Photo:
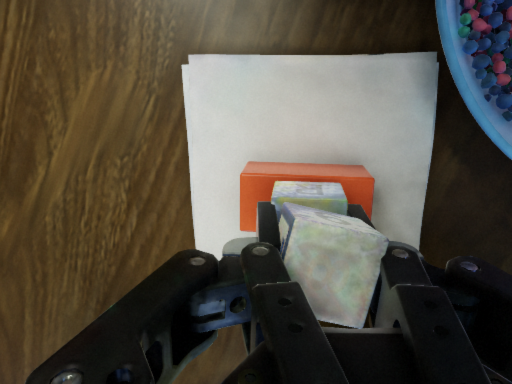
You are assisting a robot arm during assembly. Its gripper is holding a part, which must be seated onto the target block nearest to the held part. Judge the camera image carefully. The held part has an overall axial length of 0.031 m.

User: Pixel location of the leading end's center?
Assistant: (311, 247)

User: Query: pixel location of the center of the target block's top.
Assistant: (307, 234)

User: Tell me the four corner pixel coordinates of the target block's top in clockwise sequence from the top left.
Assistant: (270, 197), (348, 199), (343, 271), (269, 267)

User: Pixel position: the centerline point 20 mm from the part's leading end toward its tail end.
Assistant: (322, 264)

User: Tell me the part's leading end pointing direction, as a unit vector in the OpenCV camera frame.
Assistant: [-0.04, -0.14, 0.99]

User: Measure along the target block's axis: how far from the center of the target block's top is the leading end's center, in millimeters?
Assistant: 9.2 mm

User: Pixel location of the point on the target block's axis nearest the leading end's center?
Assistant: (308, 243)

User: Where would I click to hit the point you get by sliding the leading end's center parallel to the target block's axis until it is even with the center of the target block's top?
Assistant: (310, 239)

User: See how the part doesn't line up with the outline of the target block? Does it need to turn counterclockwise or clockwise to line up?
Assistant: counterclockwise

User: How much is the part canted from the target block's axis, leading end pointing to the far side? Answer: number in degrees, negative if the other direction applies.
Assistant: 5

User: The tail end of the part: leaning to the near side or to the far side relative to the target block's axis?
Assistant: Near side

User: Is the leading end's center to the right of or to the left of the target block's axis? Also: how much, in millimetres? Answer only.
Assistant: 1.0 mm right

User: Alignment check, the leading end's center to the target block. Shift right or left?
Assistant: Left

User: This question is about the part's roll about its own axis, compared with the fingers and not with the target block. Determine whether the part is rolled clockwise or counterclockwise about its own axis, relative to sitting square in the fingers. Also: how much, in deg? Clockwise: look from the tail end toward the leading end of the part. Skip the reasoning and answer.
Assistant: 12° clockwise

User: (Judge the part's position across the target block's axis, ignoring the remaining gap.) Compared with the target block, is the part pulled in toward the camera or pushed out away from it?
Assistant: Pushed out

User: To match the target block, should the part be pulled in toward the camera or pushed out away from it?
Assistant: Pulled in
